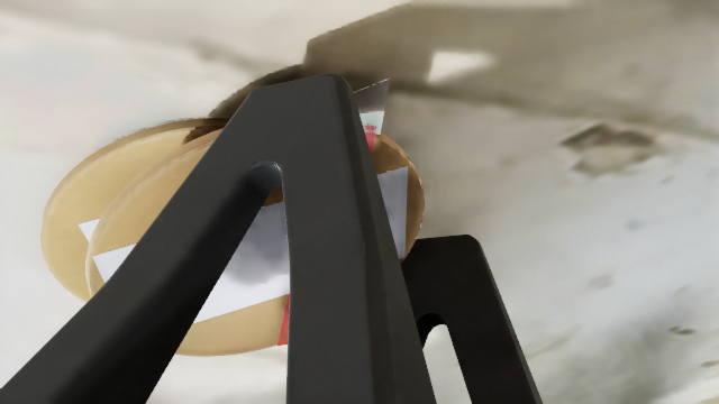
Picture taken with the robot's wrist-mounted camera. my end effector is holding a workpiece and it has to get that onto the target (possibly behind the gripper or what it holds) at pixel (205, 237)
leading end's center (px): (263, 245)
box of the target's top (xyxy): [40, 127, 353, 323]
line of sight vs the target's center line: 52.3°
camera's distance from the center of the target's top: 15.4 cm
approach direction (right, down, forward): [-0.24, -0.76, 0.61]
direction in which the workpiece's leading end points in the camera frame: [-0.34, -0.71, 0.62]
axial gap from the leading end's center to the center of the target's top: 12.1 mm
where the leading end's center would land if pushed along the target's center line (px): (251, 190)
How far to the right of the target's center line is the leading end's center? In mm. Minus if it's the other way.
9.4
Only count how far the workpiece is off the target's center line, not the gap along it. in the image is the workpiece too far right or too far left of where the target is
too far right
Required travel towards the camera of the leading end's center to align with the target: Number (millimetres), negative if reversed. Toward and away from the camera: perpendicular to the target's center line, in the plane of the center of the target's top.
-10.7
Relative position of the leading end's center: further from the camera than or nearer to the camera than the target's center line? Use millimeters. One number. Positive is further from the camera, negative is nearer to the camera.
-10.7
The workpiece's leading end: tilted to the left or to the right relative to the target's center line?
left
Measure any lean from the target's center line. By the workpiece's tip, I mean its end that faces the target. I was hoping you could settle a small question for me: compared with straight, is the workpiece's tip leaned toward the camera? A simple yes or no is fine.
No
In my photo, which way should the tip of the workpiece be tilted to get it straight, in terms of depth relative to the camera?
Toward the camera
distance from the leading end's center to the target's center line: 14.3 mm
